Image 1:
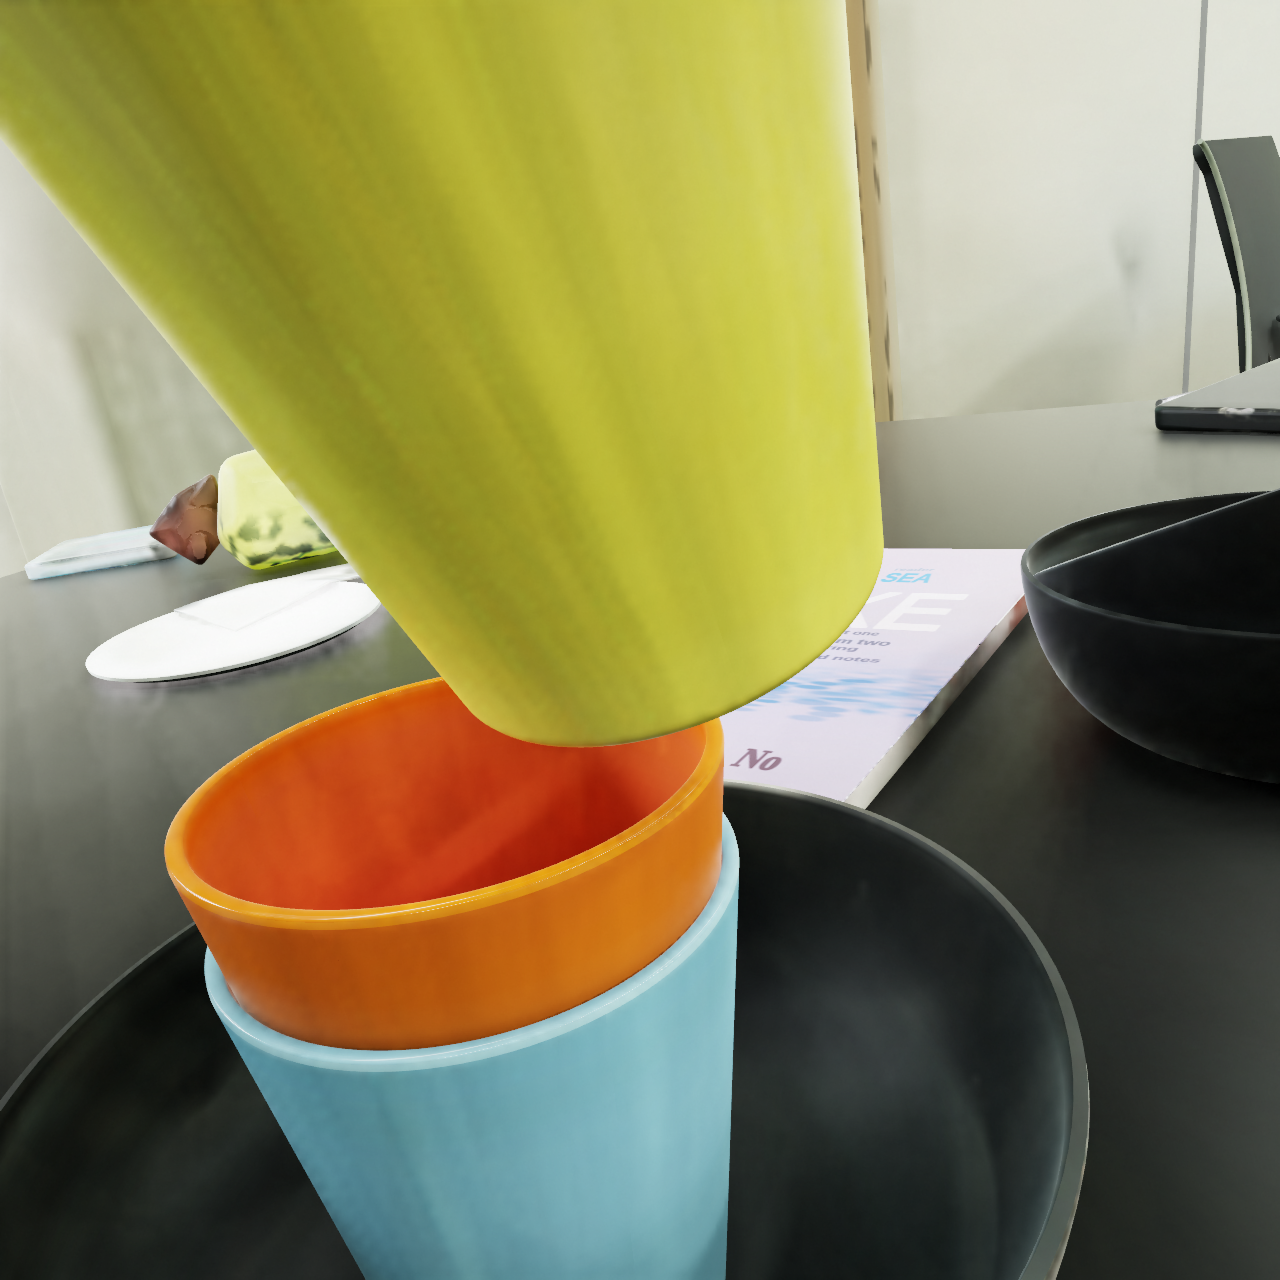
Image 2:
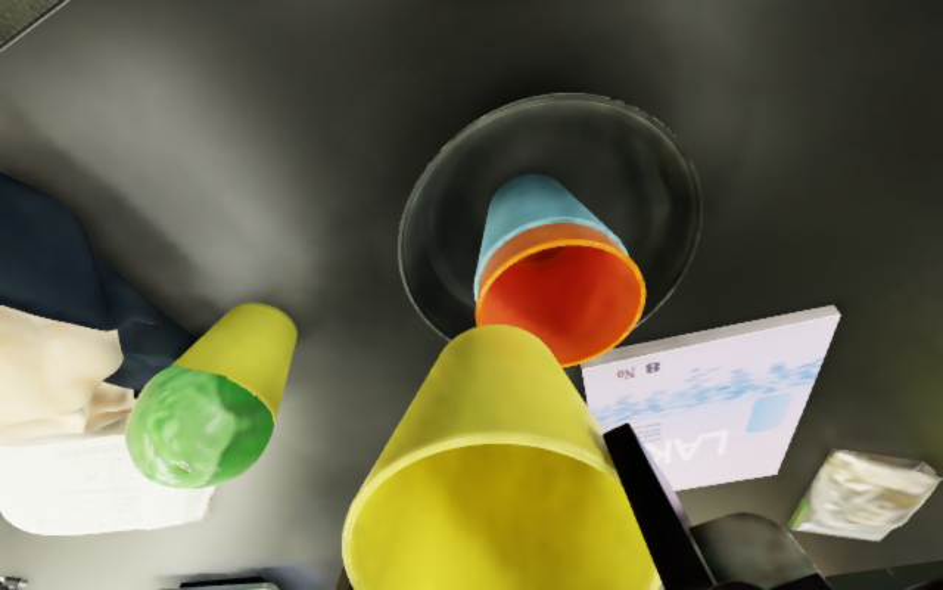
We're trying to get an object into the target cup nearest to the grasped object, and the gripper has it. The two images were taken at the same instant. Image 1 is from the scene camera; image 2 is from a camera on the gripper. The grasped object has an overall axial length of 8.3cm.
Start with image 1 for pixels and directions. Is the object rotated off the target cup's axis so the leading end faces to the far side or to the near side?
Far side
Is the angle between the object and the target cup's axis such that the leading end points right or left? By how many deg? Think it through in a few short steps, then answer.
Leading end at (663, 600)
50 mm back along its center line: (500, 193)
If it were straight, that would be at (601, 164)
The difference has a component of 112.6 px left
At about 9.63 px/mm, that's 112.6 / 9.63 = 11.7 mm
Its rear end leans asin(11.7 / 50) = 14° that way, so its leading end points right
So: 14° right
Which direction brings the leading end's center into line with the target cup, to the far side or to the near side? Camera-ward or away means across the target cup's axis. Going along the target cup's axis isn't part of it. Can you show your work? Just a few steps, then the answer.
Image 1: leading end at (663, 600), target cup at (452, 759)
Image 2: leading end at (496, 379), target cup at (559, 313)
Let g be the gap along the axis, d the offset away from image 1's camera, and s the offset to the right in image 1
s ≈ 31.4 mm
In image 1 it looks 13.0 mm out along the axis: 0.92 g + 0.39 d - 0.04 s = 13.0
In image 2 it looks -34.8 mm across the axis (right is positive): 0.62 d - 0.79 s = -34.8
Solving: g = 22.3 mm, d = -16.1 mm
So: Far side
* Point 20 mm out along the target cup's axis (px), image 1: (423, 628)
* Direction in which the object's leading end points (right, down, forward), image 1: [0.33, 0.78, 0.53]
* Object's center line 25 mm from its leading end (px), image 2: (497, 414)
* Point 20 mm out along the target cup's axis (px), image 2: (569, 345)
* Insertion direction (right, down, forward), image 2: [-0.02, -0.62, 0.78]
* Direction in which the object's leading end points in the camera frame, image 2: [0.05, -0.34, 0.94]
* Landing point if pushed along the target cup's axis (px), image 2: (492, 342)
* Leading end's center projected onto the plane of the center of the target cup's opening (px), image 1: (687, 763)
